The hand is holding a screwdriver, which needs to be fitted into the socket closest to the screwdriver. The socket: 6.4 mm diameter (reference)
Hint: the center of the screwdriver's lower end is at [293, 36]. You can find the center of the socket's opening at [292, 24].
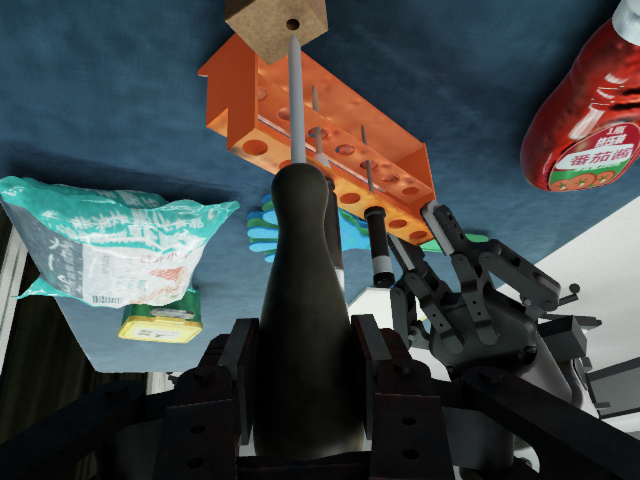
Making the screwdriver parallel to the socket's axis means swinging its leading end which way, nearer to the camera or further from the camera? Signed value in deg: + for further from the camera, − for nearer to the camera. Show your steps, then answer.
If it were straight, the screwdriver would be seen about 39° from end-on
It's seen about 37° from end-on
Its rear end leans 39 - 37 = 2° nearer to the camera, so its leading end points further from the camera
=> -2

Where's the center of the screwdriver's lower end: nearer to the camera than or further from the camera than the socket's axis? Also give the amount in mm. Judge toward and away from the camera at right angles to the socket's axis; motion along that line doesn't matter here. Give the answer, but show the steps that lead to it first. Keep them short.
Leading end at [293, 36], socket at [292, 24]
Gap along the axis ≈ 6.1 mm
Pushed straight in, it lands at [293, 27]
Its miss has a component of 2.9 px further from the camera
Scale that way ≈ 1.86 px/mm
Offset = 2.9 / 1.86 = 1.6 mm
=> Further, 1.6 mm

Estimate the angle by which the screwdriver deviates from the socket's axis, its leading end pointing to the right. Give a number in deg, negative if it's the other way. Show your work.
Leading end at [293, 36]
50 mm back along its center line: [296, 117]
If it were straight, that would be at [298, 120]
The difference has a component of 1.8 px to the left
At about 2.45 px/mm, that's 1.8 / 2.45 = 0.7 mm
Its rear end leans asin(0.7 / 50) = 1° that way, so its leading end points to the right
=> 1
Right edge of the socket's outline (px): [299, 24]
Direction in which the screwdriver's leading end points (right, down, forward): [-0.05, -0.87, 0.49]
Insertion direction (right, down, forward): [-0.07, -0.88, 0.47]
